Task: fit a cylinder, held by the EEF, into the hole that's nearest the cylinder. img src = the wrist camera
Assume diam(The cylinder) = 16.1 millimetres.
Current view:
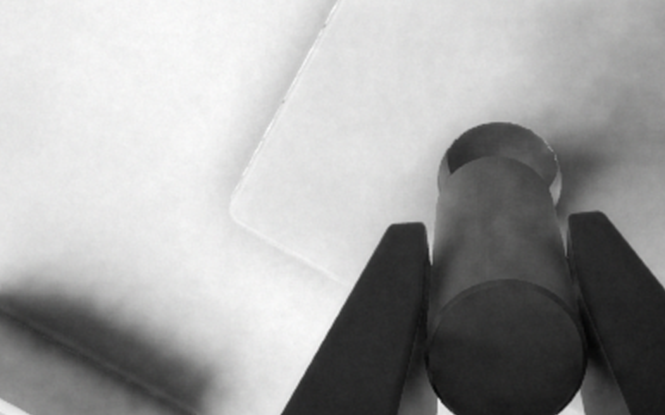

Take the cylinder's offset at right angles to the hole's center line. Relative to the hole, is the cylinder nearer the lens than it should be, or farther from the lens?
Farther

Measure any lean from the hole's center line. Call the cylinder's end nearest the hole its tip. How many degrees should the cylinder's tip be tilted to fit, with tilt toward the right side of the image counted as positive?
4°

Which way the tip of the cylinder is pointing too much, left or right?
It points too much to the left.

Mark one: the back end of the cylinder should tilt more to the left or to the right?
left
